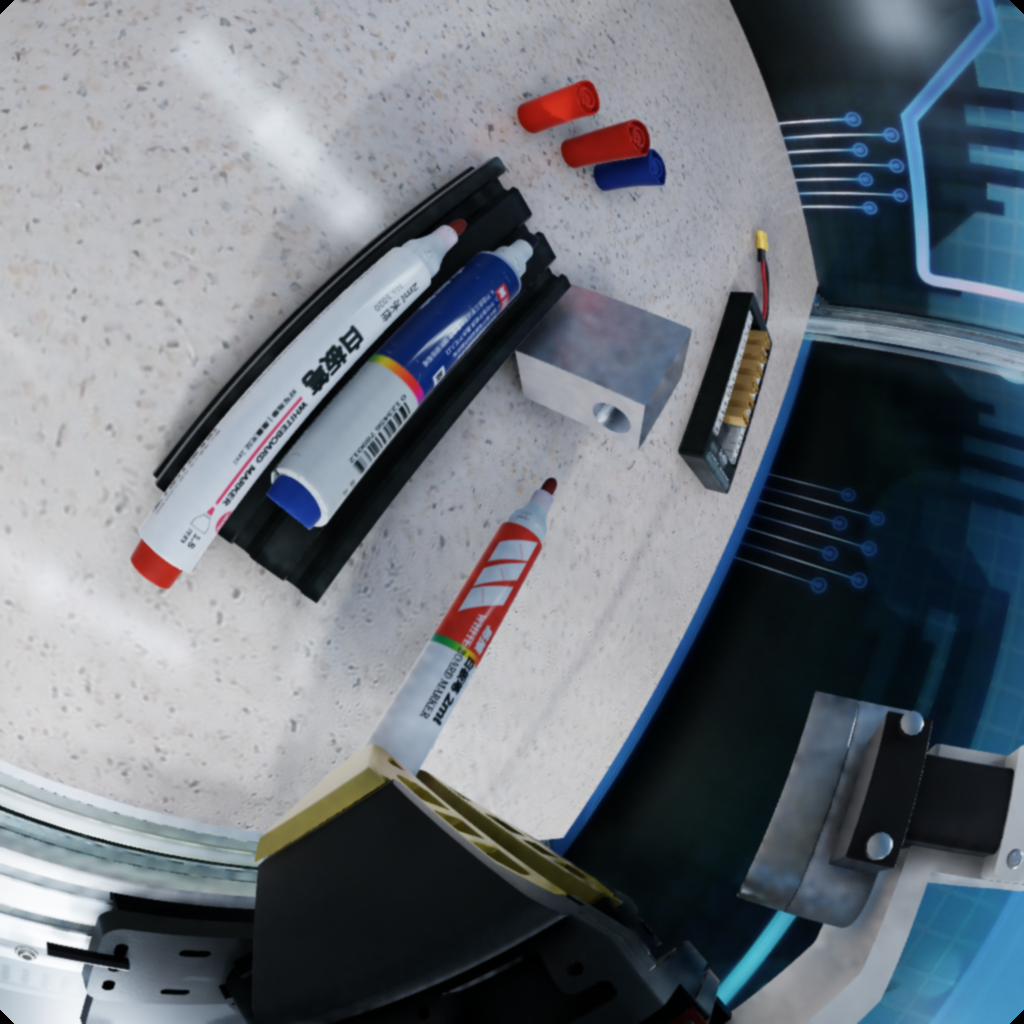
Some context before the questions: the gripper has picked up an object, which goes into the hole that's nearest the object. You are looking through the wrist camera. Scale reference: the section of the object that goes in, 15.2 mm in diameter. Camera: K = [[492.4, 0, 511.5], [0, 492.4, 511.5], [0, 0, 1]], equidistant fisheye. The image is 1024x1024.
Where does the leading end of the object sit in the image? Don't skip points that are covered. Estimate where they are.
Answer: (553, 478)

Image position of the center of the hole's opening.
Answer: (611, 418)

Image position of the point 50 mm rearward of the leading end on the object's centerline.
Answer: (484, 599)

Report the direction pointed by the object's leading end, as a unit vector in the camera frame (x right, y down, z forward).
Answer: [0.45, -0.74, 0.50]

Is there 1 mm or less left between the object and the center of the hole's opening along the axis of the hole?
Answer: No

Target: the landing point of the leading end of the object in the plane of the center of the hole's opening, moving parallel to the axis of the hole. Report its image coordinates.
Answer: (601, 409)

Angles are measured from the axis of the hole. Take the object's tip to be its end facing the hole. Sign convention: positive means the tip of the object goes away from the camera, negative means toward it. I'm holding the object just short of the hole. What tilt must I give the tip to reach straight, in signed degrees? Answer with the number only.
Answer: -14

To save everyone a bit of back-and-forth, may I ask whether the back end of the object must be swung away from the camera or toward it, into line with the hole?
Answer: Away

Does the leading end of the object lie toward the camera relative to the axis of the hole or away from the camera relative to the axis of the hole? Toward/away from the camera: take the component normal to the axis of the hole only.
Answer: Toward

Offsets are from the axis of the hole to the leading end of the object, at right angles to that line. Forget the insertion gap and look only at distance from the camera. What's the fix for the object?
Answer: Move it away from the camera.
